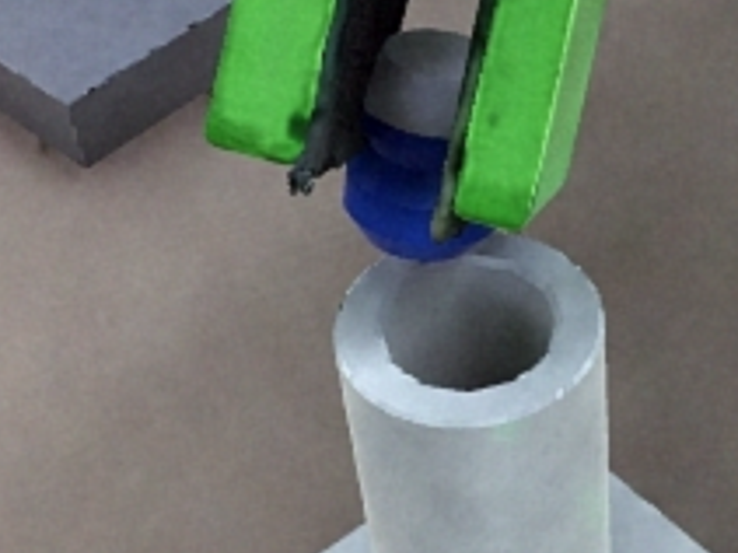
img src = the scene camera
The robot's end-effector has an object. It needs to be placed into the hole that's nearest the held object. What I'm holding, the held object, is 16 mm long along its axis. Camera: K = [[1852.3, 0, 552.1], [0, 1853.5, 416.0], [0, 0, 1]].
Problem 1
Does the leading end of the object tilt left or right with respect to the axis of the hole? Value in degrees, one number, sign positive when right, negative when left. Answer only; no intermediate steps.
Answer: -13
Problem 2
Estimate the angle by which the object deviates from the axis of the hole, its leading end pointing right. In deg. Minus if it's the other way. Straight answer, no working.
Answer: -13
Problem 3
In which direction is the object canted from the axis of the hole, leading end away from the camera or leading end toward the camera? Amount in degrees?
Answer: Toward, 14 deg
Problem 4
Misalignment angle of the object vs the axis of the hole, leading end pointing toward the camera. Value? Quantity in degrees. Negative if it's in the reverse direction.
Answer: 14
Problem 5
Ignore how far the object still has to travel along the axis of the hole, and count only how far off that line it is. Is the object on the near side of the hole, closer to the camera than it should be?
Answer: No
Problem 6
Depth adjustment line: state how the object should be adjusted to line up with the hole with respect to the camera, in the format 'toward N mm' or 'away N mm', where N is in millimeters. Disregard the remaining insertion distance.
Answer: toward 9 mm
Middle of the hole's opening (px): [468, 321]
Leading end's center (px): [418, 232]
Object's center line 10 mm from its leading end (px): [433, 123]
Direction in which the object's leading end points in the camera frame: [-0.16, 0.81, 0.56]
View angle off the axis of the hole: 44 deg
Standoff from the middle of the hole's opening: 2 mm
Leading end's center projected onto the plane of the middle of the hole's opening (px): [420, 251]
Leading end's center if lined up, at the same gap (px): [466, 302]
